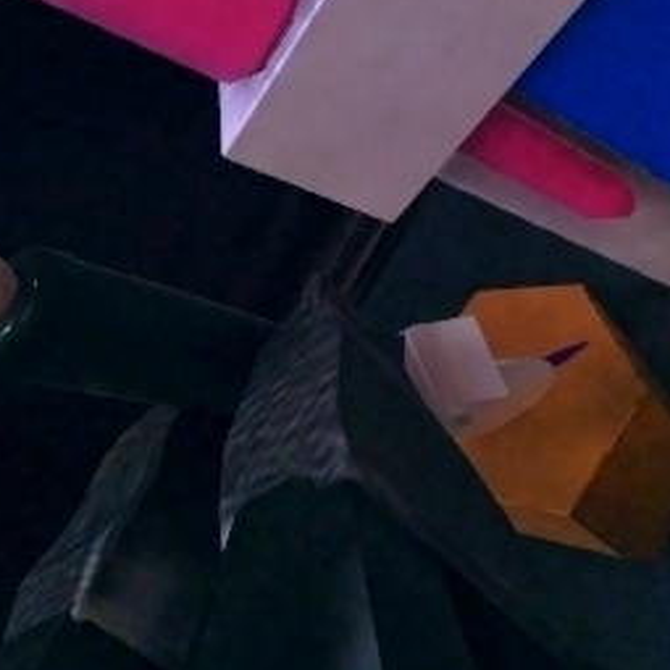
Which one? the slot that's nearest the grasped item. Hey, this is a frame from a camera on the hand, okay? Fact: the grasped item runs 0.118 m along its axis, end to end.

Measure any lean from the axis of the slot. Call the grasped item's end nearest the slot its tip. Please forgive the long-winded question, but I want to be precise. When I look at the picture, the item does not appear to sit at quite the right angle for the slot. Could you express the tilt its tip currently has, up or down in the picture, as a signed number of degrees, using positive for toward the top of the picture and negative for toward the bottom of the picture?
+8.9°
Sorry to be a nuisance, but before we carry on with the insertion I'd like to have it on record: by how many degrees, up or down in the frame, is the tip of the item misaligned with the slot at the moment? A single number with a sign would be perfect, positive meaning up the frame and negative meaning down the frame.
+8.9°
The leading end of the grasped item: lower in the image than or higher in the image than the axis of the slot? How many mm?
lower, 10.4 mm
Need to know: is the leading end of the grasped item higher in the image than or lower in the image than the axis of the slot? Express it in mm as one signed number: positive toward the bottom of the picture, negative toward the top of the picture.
10.4
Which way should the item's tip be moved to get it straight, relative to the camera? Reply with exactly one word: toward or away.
toward
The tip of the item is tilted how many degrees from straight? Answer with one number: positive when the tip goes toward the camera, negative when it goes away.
-15.2°
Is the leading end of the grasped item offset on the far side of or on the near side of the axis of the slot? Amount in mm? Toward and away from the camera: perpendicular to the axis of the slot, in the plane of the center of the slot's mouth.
near side, 12.7 mm
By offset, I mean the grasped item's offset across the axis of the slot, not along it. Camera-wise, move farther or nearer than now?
Farther
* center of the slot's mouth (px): [513, 381]
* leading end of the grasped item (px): [494, 425]
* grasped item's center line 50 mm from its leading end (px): [367, 394]
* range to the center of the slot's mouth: 15.6 cm
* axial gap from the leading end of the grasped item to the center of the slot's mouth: 13.8 mm
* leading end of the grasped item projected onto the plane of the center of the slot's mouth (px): [524, 450]
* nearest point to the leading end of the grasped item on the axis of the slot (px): [485, 355]
